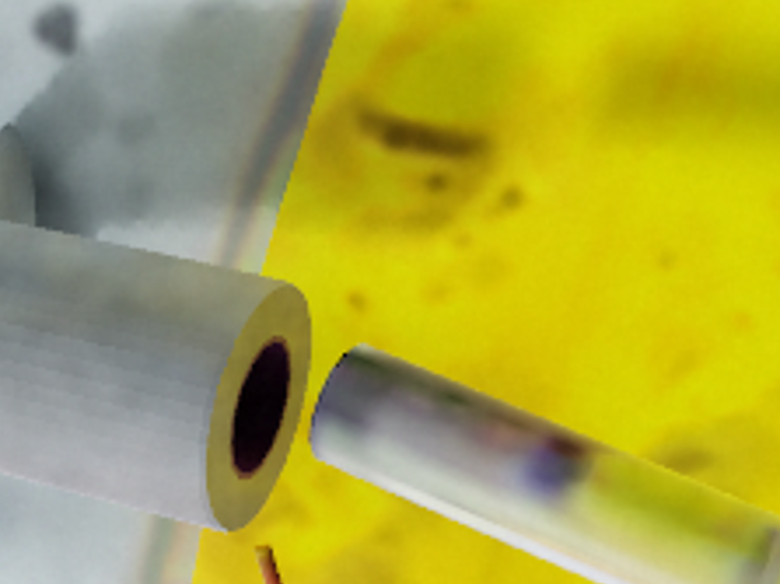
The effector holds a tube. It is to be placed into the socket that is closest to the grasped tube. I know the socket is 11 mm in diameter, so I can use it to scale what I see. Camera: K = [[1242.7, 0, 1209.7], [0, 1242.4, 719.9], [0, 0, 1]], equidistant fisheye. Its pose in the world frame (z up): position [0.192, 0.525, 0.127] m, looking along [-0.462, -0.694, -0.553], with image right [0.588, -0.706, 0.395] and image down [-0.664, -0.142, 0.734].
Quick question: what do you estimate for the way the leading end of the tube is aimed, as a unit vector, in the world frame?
[-0.07, 0.92, -0.38]
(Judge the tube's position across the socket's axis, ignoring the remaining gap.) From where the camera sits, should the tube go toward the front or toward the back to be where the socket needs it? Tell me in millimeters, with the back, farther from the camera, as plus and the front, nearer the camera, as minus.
+2.1 mm
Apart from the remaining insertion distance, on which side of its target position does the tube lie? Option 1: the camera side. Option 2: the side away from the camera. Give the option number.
1
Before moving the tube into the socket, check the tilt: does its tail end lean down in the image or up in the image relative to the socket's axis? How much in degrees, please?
Down, 8 degrees
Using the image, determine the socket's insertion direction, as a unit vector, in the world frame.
[-0.19, 0.94, -0.30]
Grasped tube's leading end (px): [335, 398]
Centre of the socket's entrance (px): [261, 408]
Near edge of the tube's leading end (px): [316, 392]
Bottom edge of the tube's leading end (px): [312, 456]
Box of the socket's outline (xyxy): [232, 341, 289, 473]
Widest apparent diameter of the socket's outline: 135 px
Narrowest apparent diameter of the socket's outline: 46 px
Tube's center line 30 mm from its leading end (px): [655, 535]
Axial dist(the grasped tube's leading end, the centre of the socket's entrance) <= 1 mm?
No
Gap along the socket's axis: 7.4 mm
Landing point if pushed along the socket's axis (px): [259, 379]
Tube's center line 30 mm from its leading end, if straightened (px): [672, 483]
